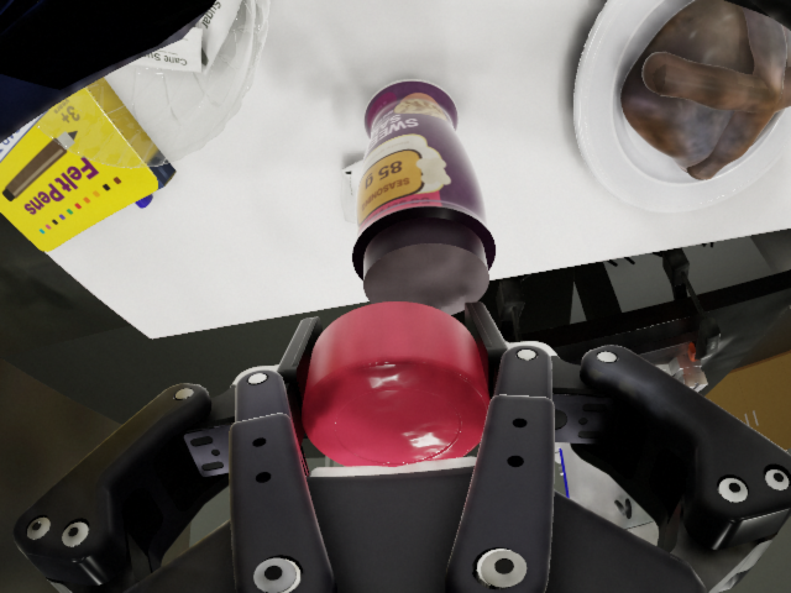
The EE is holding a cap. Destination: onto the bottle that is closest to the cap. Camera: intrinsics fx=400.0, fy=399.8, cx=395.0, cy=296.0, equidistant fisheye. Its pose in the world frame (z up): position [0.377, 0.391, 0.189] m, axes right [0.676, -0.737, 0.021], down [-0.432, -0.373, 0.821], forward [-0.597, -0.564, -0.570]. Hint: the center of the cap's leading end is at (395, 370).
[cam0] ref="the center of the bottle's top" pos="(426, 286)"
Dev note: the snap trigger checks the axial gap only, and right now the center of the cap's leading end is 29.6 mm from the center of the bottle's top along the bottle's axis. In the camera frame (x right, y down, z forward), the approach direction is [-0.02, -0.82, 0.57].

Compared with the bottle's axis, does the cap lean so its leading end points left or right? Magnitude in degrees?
left, 1°
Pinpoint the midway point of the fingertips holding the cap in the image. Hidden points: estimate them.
(395, 334)
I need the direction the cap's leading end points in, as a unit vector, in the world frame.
[-0.27, -0.25, -0.93]
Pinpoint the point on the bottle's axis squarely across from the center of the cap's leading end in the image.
(433, 368)
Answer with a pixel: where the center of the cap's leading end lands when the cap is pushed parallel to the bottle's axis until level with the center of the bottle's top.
(393, 288)
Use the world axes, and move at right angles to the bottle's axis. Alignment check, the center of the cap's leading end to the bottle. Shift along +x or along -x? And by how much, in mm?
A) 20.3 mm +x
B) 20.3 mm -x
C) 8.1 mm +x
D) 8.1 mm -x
C
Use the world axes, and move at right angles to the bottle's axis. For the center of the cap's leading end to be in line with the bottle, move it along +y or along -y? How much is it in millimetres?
-y, 7.5 mm
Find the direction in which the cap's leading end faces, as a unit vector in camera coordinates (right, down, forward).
[-0.02, -0.55, 0.83]
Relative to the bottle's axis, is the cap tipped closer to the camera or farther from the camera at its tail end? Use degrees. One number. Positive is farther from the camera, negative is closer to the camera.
-21
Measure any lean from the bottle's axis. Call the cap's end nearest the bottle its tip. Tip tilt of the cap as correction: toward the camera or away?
As correction, the tip should be tilted 21° toward the camera.
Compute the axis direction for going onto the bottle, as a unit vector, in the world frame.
[0.00, 0.00, -1.00]
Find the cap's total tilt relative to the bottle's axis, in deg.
22°
